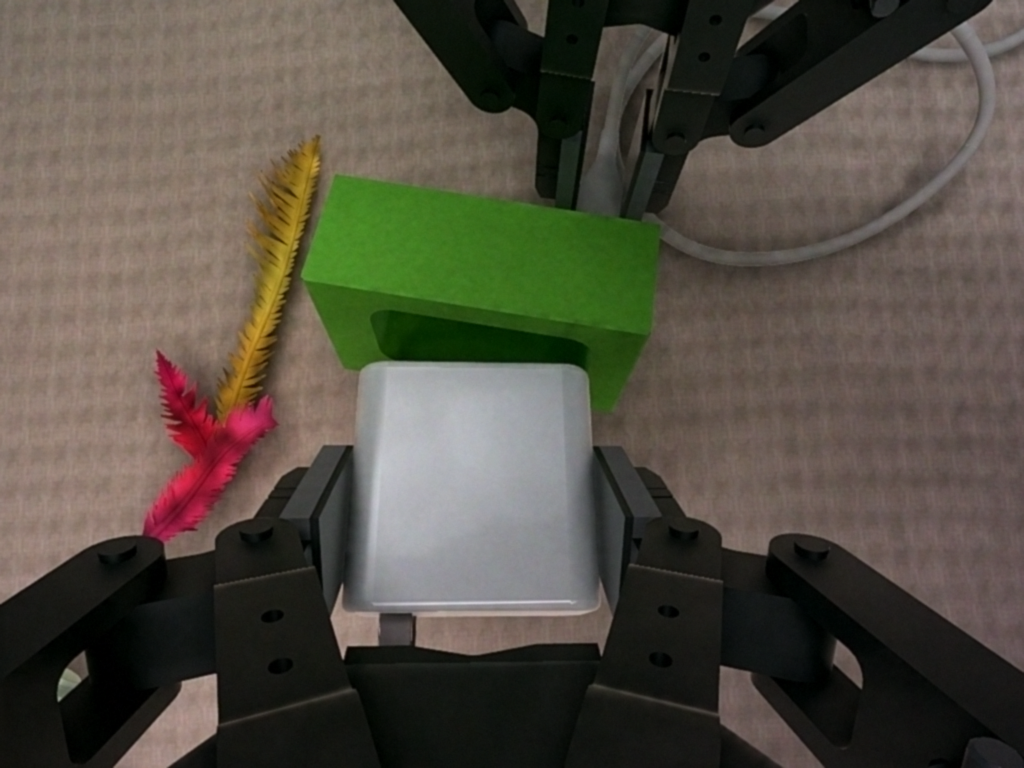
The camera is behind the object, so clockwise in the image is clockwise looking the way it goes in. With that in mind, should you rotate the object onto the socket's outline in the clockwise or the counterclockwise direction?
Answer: Rotate it in the counterclockwise direction.

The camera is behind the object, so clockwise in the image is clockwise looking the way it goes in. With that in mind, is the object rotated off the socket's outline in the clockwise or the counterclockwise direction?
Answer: It's rotated off in the clockwise direction.

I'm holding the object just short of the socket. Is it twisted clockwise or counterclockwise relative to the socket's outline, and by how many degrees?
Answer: Clockwise, 2 degrees.

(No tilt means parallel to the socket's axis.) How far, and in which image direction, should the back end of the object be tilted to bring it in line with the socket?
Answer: 10° to the left

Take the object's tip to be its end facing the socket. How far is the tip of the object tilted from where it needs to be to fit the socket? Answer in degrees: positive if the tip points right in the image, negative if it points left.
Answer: -10°

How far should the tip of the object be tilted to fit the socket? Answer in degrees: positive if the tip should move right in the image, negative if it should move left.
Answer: +10°

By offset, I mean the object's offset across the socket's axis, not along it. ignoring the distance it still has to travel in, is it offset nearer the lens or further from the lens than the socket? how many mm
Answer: nearer the lens, 3.4 mm

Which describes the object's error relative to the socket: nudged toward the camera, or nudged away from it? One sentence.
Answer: It's nudged toward the camera.
